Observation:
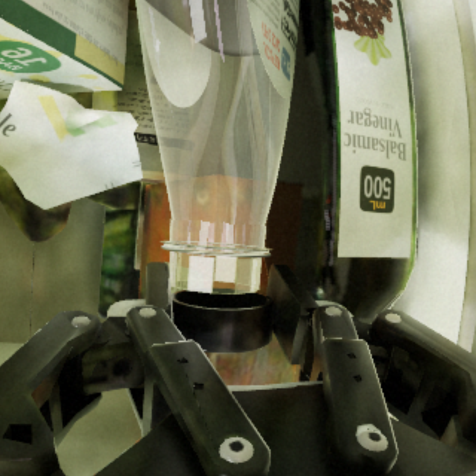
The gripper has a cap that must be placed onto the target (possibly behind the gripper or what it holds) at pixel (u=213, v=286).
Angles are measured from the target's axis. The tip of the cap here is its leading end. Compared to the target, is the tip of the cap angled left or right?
Left.
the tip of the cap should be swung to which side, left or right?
right
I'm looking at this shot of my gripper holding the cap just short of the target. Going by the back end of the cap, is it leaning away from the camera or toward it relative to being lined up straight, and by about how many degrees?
Away from the camera, 3.5°
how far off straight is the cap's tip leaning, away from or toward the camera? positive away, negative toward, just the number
-3.5°
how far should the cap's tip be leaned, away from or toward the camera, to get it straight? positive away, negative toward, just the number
+3.5°
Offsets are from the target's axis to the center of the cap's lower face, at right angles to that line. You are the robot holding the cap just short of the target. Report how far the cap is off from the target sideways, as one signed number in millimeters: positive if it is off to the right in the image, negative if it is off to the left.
+3.4 mm
